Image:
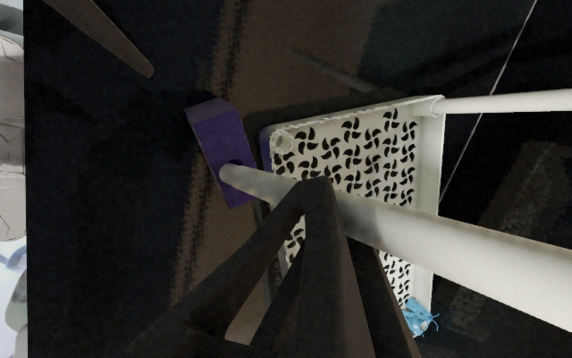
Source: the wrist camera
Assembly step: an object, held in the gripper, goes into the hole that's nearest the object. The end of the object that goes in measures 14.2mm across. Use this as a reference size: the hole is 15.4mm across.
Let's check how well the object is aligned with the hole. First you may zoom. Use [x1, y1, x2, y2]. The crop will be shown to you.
[160, 120, 260, 220]
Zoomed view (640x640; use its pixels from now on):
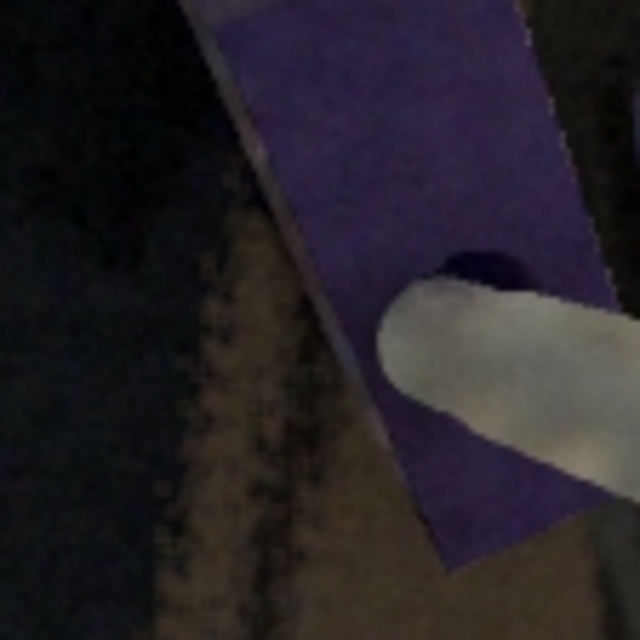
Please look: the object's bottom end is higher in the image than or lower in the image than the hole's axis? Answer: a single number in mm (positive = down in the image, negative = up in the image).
-3.5
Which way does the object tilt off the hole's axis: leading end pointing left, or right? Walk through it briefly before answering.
Leading end at (434, 339)
30 mm back along its center line: (581, 389)
If it were straight, that would be at (518, 464)
The difference has a component of 72.9 px right
At about 11.26 px/mm, that's 72.9 / 11.26 = 6.5 mm
Its back end leans asin(6.5 / 30) = 13° that way, so its leading end points left
So: Left
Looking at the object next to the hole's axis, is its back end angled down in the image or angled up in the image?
Up
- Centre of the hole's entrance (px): (477, 316)
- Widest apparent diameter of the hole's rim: 143 px
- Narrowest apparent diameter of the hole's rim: 128 px
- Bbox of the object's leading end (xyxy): [374, 276, 491, 401]
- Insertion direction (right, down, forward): [-0.42, -0.38, 0.82]
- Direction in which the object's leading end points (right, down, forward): [-0.60, -0.16, 0.78]
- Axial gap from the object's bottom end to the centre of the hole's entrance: 12.2 mm
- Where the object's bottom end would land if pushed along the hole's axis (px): (406, 297)
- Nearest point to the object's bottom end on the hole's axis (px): (507, 358)
